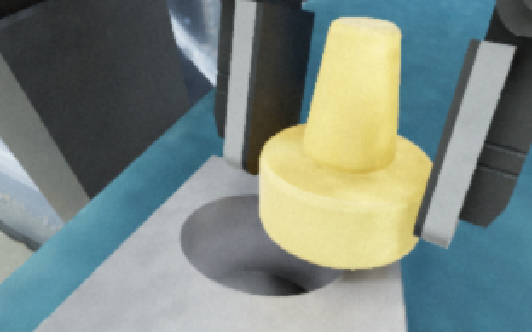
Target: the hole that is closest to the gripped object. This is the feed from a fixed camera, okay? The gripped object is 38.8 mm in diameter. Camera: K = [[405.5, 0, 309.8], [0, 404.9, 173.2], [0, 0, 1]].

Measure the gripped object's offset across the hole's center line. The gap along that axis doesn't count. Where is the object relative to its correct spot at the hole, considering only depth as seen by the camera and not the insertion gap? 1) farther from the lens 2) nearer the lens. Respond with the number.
1

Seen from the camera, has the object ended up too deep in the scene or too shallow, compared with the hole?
Too deep

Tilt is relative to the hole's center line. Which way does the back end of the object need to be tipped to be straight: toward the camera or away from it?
The back end needs to be tipped away from the camera.

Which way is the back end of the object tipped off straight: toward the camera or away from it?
The back end is tipped toward the camera.

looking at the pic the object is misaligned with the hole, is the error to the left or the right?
to the right

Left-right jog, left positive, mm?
16 mm

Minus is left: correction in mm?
-16 mm

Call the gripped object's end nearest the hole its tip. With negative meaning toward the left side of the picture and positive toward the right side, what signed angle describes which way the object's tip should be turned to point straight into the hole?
-5°

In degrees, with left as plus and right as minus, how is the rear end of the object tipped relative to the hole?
+5°
